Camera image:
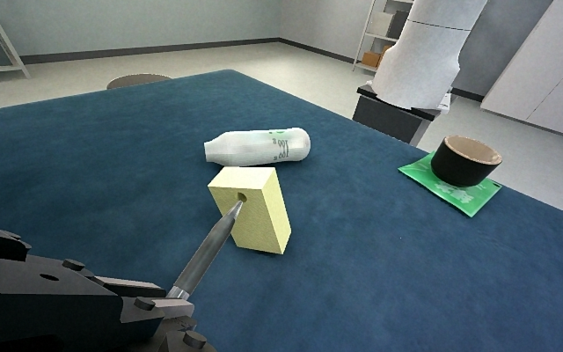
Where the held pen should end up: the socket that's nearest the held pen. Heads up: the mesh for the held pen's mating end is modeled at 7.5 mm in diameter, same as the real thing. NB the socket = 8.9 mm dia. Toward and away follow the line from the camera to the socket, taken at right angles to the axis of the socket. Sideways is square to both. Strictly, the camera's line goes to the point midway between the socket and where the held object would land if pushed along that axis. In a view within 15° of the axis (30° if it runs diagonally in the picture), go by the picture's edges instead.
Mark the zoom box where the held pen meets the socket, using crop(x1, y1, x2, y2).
crop(190, 150, 290, 250)
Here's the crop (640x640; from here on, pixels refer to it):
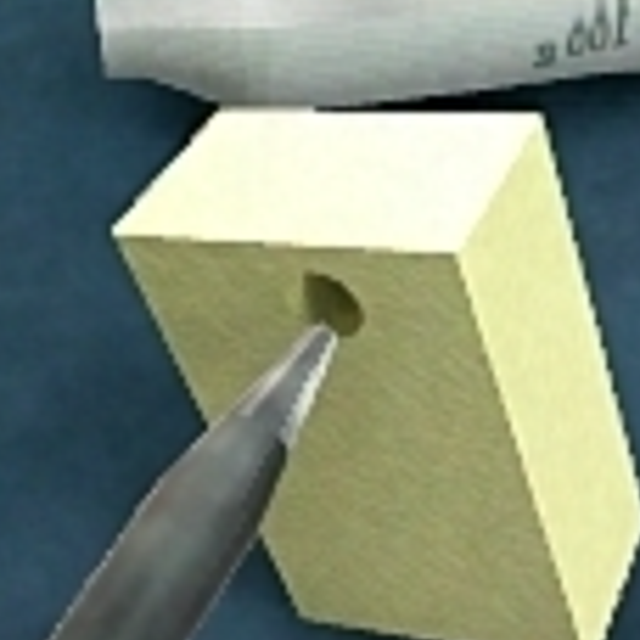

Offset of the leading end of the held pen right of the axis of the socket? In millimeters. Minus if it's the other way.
1.7

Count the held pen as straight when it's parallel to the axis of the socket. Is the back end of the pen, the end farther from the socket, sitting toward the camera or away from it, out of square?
Away from it

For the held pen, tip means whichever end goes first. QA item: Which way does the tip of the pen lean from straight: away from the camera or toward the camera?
The tip leans 7° toward the camera.

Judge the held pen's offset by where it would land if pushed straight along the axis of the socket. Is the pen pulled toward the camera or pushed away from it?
pulled

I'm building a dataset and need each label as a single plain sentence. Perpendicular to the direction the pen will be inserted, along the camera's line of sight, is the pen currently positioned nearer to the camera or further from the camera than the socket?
It is positioned nearer to the camera.
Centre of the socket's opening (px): (323, 305)
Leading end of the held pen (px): (324, 333)
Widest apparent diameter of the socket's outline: 89 px
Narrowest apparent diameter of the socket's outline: 55 px
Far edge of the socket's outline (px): (308, 327)
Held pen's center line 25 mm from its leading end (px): (181, 549)
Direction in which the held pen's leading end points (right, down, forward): [0.37, -0.66, 0.66]
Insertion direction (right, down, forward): [0.32, -0.59, 0.74]
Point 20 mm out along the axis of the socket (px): (223, 450)
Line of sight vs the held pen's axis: 60°
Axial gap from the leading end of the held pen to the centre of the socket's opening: 5.6 mm
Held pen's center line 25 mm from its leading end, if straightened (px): (189, 535)
